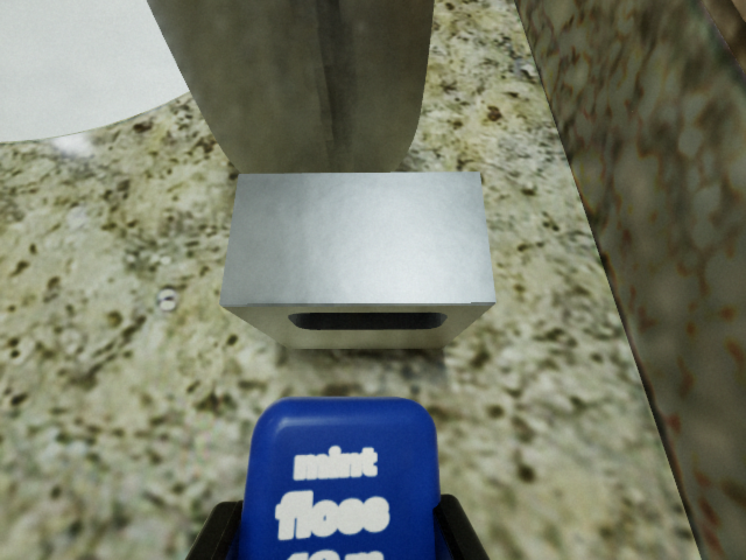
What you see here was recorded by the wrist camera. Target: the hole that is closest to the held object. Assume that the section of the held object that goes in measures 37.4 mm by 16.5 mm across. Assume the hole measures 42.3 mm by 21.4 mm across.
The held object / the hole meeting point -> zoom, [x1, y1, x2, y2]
[80, 120, 520, 560]
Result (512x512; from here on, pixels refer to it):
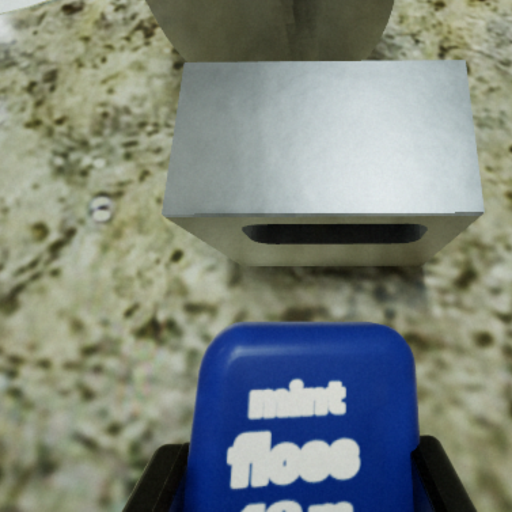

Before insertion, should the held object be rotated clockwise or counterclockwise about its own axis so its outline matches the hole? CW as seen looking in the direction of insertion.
counterclockwise

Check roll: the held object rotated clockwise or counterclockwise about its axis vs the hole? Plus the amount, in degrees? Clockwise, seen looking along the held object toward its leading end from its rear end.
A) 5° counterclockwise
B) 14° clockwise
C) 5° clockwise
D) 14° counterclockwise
B

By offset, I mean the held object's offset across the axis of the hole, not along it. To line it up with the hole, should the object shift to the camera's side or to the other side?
the other side

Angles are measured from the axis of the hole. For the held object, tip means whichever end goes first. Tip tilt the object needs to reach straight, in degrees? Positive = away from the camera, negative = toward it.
+4°
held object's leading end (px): x=310, y=322
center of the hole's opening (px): x=335, y=235
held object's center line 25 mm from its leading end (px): x=305, y=482
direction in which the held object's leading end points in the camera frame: [0.01, -0.97, 0.26]

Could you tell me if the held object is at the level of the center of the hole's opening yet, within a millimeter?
no
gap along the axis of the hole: 20.2 mm
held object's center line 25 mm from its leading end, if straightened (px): x=306, y=487
